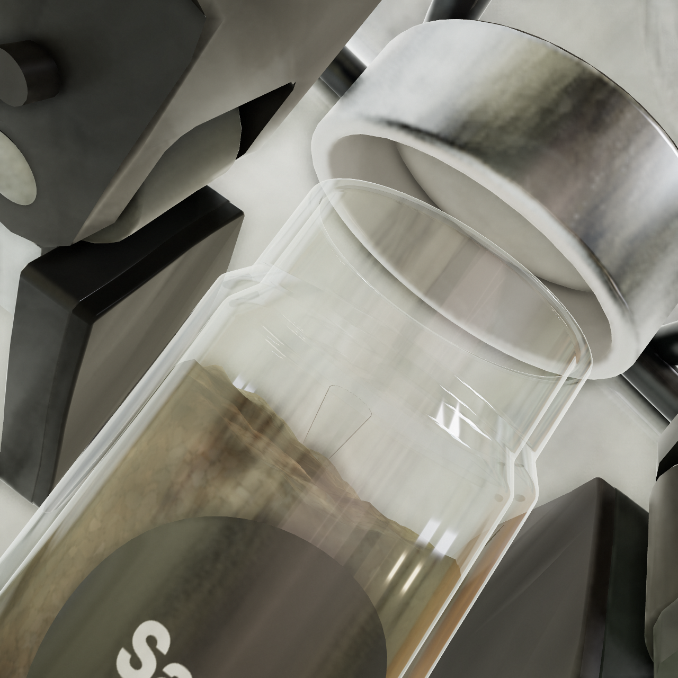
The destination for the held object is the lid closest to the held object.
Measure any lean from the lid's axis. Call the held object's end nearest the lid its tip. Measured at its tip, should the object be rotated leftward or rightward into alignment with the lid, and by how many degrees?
Rightward, 3.5°
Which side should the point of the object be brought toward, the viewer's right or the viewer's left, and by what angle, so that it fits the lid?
The viewer's right, 3.5°
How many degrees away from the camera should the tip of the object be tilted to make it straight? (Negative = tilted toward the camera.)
-1.9°
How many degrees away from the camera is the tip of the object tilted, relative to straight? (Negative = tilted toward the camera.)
1.9°
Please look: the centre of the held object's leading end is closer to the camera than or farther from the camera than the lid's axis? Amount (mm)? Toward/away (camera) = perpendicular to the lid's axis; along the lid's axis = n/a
farther, 1.7 mm
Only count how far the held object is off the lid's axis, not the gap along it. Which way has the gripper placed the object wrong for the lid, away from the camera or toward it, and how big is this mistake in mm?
Away from the camera, 1.7 mm.
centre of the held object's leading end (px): (439, 289)
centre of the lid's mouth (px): (453, 264)
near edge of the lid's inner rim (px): (501, 202)
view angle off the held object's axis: 71.4°
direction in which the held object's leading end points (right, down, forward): [0.58, -0.80, 0.16]
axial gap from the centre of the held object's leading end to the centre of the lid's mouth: 2.9 mm
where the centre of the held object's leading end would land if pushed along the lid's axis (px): (454, 271)
